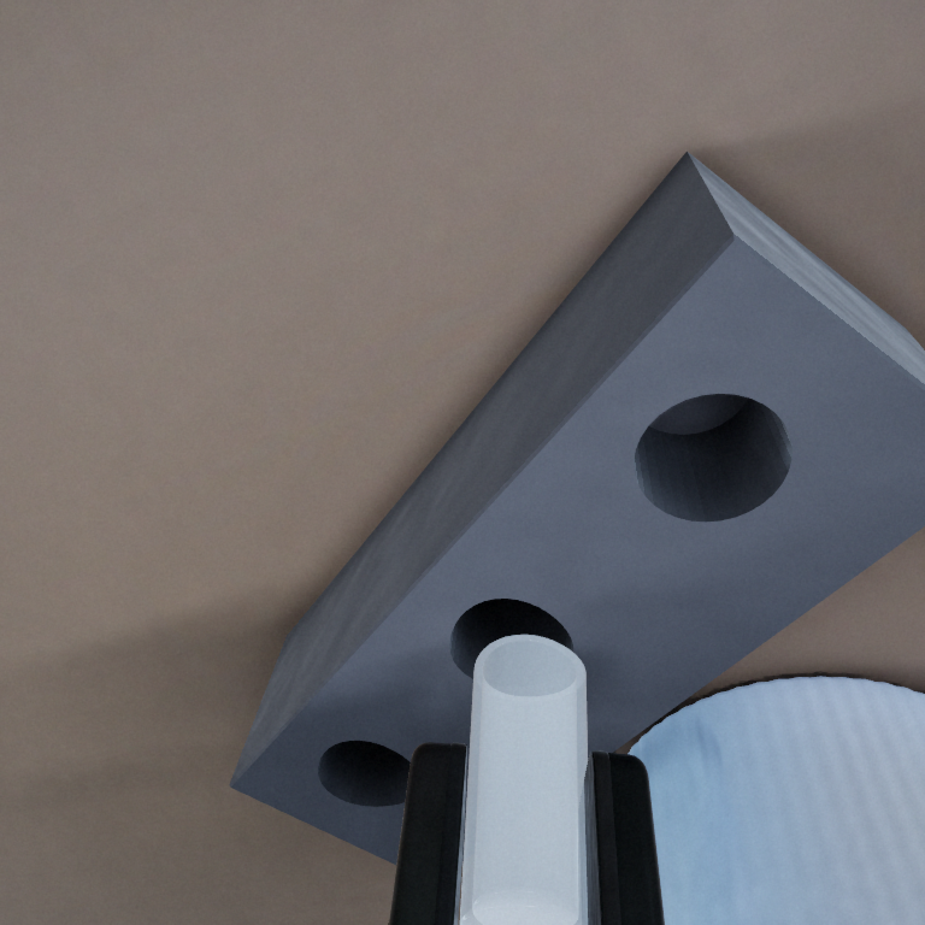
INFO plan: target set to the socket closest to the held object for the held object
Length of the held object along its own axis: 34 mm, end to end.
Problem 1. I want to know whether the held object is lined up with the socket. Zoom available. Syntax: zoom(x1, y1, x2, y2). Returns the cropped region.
zoom(320, 395, 850, 925)
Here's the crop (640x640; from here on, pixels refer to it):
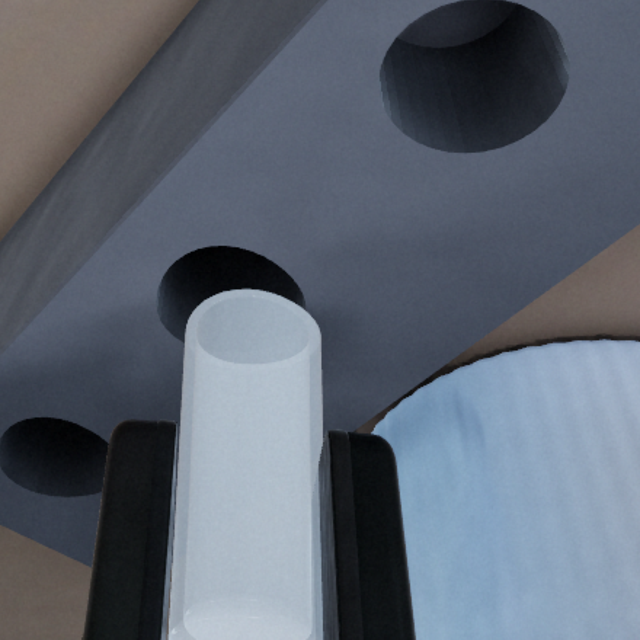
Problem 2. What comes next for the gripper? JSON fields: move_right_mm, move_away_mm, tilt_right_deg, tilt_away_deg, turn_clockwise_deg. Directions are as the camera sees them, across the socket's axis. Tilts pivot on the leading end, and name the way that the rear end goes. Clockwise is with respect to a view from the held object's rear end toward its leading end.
{"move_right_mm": -2.8, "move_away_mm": -2.4, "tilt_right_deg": -1, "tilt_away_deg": -7, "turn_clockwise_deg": 0}
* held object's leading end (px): [251, 331]
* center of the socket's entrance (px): [228, 303]
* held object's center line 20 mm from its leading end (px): [248, 497]
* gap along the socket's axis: 2.0 mm
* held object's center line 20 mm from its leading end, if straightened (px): [245, 484]
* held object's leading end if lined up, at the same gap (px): [228, 315]
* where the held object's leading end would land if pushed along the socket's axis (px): [251, 318]
